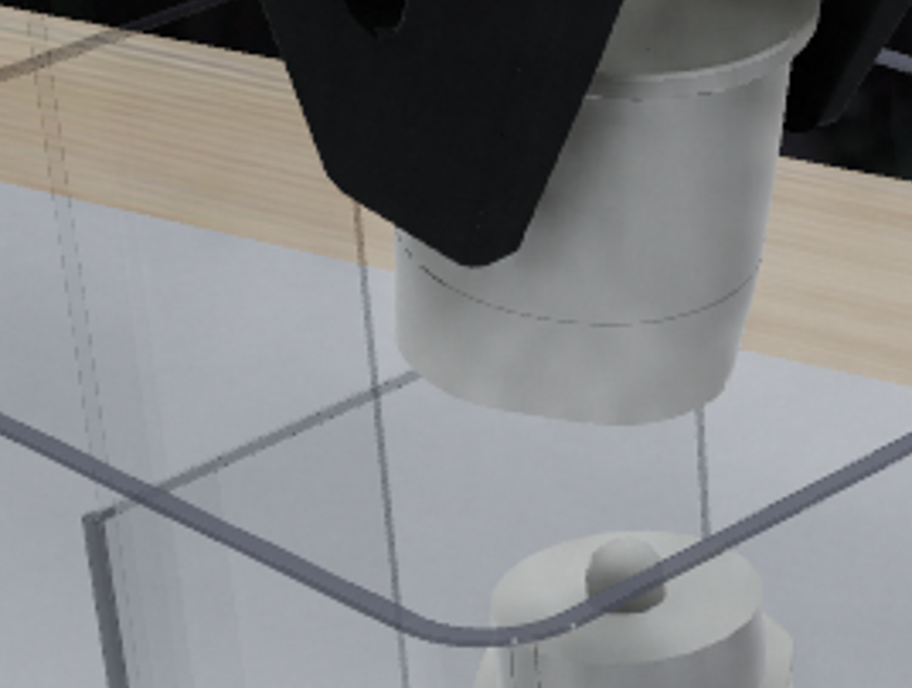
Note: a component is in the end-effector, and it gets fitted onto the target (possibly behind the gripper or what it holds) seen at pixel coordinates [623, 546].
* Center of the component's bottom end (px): [570, 323]
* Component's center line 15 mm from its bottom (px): [589, 124]
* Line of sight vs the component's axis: 57 degrees
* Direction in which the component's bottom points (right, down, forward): [-0.09, 0.79, 0.61]

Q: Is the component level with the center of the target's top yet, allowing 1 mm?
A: No
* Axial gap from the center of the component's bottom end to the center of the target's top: 19.6 mm
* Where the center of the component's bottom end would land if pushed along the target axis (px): [590, 585]
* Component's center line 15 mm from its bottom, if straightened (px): [555, 108]

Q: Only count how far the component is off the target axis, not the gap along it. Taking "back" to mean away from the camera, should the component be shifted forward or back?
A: back

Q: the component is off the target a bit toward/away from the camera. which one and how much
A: toward, 5.3 mm

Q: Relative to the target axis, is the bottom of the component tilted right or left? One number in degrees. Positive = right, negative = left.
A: -8

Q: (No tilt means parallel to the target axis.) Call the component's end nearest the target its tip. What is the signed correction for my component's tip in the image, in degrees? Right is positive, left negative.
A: 8°

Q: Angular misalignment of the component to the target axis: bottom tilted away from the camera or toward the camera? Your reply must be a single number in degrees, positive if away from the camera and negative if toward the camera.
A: 9

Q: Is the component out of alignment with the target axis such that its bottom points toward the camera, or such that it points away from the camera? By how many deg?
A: Away, 9 degrees
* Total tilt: 12 degrees
